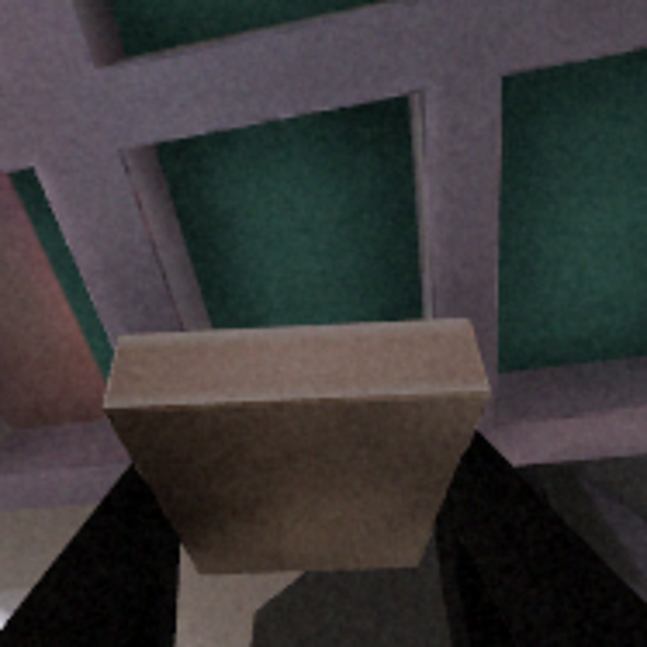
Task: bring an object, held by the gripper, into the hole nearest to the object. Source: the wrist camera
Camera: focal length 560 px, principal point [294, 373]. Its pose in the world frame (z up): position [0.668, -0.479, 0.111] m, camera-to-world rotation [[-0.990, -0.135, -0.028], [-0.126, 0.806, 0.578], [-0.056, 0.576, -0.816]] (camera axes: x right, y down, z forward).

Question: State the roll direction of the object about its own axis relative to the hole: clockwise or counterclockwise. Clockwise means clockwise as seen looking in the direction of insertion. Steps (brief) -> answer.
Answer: Across its leading end, its midline runs from [171, 450] to [432, 439]
Matched to the hole, that would run from [176, 459] to [434, 429]
So it's rolled about 8° clockwise
Final answer: Clockwise
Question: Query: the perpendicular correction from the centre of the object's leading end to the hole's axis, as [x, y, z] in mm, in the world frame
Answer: [2.2, -11.3, 0.0]
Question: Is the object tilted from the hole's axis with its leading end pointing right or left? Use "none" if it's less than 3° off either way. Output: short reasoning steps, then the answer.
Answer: Leading end at [301, 445]
10 mm back along its center line: [303, 511]
If it were straight, that would be at [297, 497]
The difference has a component of 7.2 px right
At about 7.65 px/mm, that's 7.2 / 7.65 = 0.9 mm
Its tail end leans asin(0.9 / 10) = 5° that way, so its leading end points left
Final answer: Left
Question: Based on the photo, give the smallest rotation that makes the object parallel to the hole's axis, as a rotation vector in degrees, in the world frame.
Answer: [18, 7, 0]
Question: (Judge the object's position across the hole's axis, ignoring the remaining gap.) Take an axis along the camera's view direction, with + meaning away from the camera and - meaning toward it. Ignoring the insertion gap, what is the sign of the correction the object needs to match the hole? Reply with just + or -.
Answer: -
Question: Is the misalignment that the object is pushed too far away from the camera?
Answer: Yes
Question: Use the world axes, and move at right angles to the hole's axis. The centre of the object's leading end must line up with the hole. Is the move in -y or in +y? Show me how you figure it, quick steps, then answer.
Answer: Move right ≈ -1.4 mm, along [-1.00, -0.07, 0.00]
Move away from the camera ≈ -11.4 mm, along [-0.07, 1.00, 0.00]
y: -1.4 × -0.07 + -11.4 × 1.0 = -11.3 mm
Final answer: -y
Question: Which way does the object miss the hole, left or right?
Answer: right
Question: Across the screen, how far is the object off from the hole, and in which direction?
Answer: 1.4 mm to the right
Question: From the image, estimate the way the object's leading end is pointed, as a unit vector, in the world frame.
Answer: [0.12, -0.30, -0.95]
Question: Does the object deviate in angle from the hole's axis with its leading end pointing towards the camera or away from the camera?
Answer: Towards
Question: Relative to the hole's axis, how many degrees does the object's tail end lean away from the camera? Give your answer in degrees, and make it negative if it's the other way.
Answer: 18
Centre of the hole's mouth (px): [302, 308]
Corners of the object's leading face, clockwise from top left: [116, 332], [470, 315], [410, 511], [203, 520]
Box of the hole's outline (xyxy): [119, 90, 440, 450]
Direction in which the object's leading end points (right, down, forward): [-0.02, -0.80, 0.59]
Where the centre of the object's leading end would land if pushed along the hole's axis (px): [306, 367]
